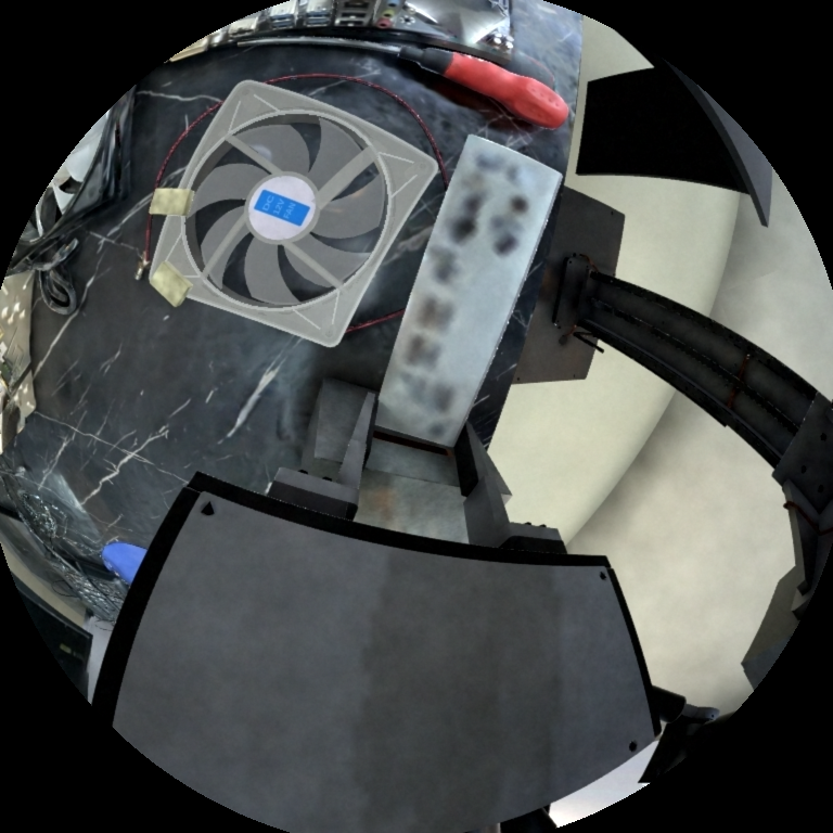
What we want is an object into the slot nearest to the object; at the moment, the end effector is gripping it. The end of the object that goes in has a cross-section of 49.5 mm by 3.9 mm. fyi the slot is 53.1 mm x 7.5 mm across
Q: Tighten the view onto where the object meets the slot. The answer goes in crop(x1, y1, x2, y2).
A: crop(270, 140, 720, 590)
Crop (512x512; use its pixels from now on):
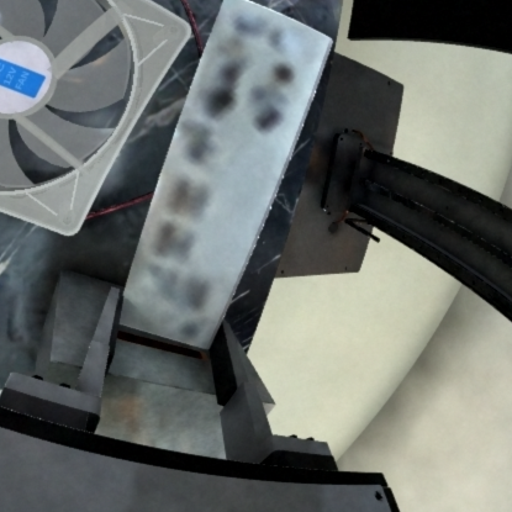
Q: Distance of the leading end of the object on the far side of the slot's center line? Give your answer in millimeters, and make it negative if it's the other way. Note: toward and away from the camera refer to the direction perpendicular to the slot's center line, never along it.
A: -1.6
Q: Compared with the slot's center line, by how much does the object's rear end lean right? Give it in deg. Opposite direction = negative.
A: -7
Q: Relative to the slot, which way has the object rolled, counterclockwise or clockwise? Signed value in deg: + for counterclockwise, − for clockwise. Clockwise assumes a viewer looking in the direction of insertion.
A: -15
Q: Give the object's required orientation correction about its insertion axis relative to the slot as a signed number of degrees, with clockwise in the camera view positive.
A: -15°
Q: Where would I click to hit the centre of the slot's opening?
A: (158, 345)
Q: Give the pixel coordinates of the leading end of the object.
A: (162, 336)
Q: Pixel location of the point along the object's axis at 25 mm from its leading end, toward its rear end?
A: (179, 291)
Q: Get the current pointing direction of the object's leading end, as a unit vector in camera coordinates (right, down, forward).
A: [-0.32, 0.86, 0.41]
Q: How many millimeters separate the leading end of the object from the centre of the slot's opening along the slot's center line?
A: 6.7 mm
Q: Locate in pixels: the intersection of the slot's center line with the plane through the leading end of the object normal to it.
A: (163, 334)
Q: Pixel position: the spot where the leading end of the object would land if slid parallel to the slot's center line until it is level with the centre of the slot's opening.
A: (157, 346)
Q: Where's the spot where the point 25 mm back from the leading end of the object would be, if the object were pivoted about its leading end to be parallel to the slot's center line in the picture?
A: (185, 294)
